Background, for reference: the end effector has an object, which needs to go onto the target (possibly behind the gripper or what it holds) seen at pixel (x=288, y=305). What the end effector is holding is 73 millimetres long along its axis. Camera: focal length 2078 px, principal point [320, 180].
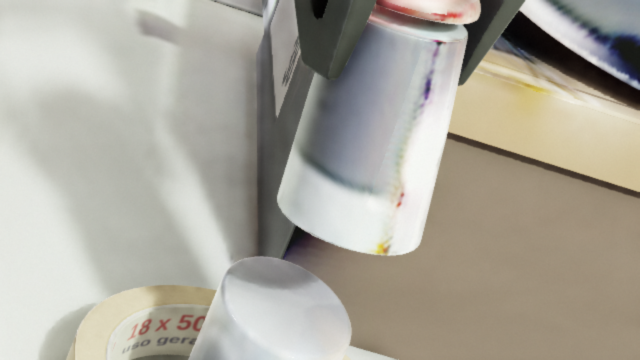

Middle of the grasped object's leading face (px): [348, 218]
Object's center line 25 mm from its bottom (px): [371, 132]
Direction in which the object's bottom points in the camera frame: [-0.24, 0.92, 0.31]
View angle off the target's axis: 59 degrees
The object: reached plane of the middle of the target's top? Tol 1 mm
No
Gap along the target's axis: 37 mm
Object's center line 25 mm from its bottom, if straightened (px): [382, 142]
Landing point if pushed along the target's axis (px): [300, 324]
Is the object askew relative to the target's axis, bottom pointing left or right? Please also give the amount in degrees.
9 degrees right
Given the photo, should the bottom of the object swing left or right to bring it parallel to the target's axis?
Left
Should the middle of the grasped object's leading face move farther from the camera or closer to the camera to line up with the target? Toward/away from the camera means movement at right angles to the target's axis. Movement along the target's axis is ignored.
Farther
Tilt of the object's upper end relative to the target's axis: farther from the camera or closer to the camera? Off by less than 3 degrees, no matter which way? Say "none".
Farther
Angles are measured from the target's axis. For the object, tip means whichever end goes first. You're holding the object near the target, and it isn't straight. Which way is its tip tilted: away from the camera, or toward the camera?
toward
